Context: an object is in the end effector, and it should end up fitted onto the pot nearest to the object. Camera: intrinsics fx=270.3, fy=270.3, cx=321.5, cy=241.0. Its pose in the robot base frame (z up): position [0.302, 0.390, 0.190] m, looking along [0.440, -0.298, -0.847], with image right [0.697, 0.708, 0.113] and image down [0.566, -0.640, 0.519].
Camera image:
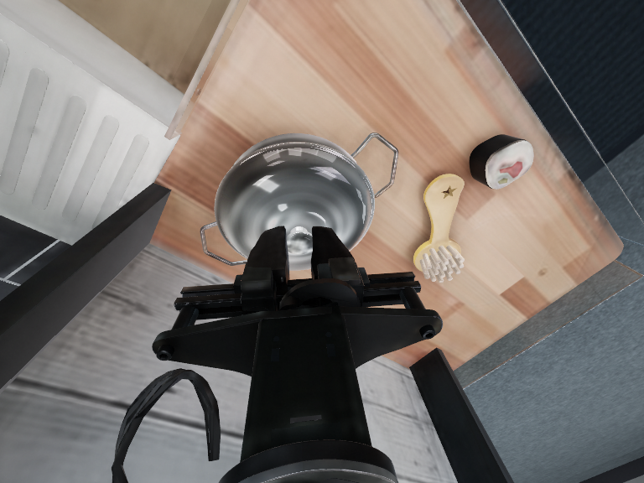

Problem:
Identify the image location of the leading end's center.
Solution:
(297, 217)
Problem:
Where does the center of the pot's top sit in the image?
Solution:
(298, 211)
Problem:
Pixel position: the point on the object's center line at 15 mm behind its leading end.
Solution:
(299, 234)
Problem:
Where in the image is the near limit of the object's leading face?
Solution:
(291, 141)
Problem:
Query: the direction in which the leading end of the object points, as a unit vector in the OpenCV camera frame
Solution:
[-0.13, -0.69, 0.71]
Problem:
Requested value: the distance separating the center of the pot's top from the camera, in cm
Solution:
17.7 cm
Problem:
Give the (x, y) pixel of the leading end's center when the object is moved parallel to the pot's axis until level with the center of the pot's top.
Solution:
(296, 206)
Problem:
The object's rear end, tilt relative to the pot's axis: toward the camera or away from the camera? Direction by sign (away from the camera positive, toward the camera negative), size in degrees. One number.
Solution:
12.6
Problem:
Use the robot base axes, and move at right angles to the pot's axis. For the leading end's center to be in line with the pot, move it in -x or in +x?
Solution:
+x
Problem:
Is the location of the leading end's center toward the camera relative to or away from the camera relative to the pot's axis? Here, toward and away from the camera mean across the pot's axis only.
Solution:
toward
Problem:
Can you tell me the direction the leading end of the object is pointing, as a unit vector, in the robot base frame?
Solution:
[-0.17, 0.14, -0.98]
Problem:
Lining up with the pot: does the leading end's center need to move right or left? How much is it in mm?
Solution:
0.7 mm right
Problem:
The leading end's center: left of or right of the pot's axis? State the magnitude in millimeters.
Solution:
0.7 mm left
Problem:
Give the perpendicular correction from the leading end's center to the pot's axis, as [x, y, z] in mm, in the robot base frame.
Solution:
[3.2, -2.1, 0.0]
